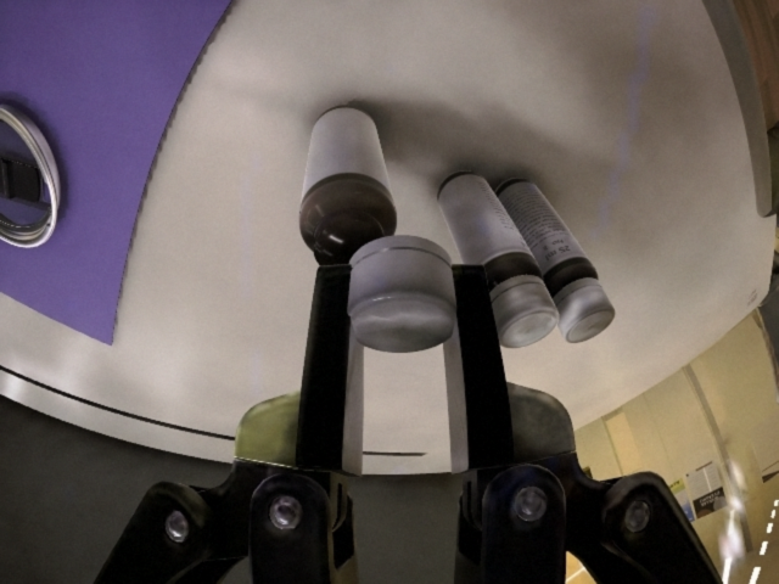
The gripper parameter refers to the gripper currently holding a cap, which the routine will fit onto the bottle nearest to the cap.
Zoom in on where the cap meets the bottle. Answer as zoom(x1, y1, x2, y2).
zoom(300, 130, 540, 370)
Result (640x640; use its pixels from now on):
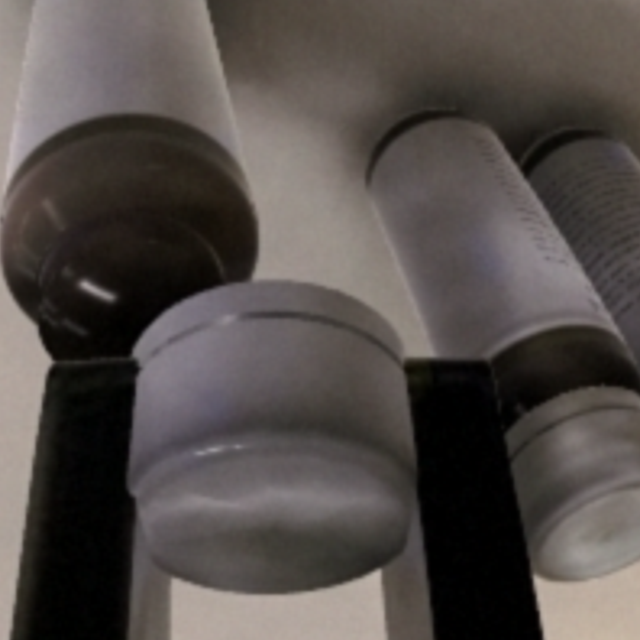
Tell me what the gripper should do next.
Swing the cap's rear end 7° right and 3° to the near side, pivoting on its leading end. Move the cap 10.2 mm left. Then guide it straight on.
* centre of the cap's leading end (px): (268,378)
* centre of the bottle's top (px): (133,324)
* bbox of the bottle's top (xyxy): [37, 248, 229, 390]
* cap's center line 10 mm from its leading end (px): (272,488)
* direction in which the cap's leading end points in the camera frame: [-0.01, -0.80, 0.60]
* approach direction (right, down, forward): [-0.12, -0.75, 0.65]
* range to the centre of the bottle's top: 7.6 cm
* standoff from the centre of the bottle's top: 8.6 mm
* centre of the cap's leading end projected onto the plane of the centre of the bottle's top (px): (253,304)
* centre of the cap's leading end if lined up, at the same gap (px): (137,399)
